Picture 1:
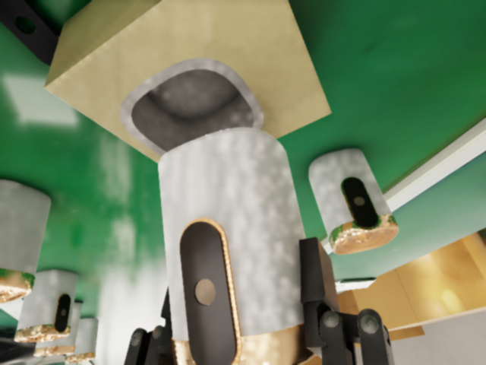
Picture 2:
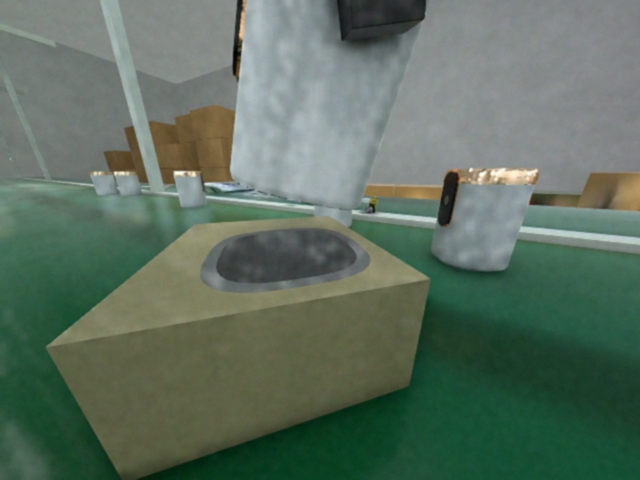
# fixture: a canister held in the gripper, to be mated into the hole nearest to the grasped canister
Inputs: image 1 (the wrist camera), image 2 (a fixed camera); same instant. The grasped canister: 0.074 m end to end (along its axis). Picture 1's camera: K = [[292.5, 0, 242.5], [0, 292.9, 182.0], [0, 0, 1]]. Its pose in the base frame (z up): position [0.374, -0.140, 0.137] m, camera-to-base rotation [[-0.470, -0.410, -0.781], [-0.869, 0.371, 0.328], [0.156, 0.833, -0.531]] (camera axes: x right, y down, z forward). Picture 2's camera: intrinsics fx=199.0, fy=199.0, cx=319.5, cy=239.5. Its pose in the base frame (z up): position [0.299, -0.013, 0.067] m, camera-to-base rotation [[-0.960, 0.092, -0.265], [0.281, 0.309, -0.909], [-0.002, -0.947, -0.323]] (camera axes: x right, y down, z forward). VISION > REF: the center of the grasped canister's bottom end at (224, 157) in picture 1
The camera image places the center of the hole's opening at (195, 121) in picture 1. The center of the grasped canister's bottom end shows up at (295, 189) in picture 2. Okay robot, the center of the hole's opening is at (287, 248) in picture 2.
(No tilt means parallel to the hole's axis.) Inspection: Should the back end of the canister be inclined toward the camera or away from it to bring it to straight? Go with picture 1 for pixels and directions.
The back end should be inclined 15° toward the camera.
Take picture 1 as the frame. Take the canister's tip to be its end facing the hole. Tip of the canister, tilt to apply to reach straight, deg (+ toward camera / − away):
-15°
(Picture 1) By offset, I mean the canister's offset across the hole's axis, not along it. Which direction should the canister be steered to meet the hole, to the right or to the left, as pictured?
It should be steered to the left.
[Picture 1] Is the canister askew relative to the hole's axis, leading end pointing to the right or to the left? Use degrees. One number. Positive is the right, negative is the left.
-1
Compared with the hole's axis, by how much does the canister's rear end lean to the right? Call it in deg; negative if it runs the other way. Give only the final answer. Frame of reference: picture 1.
1
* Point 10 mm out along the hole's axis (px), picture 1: (197, 137)
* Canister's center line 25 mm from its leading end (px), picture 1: (233, 214)
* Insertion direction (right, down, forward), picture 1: [-0.16, -0.83, 0.53]
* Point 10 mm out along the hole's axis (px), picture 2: (286, 224)
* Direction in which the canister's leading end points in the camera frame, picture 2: [-0.26, 0.90, 0.35]
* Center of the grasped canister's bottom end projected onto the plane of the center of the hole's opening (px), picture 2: (297, 240)
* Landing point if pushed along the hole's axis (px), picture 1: (218, 119)
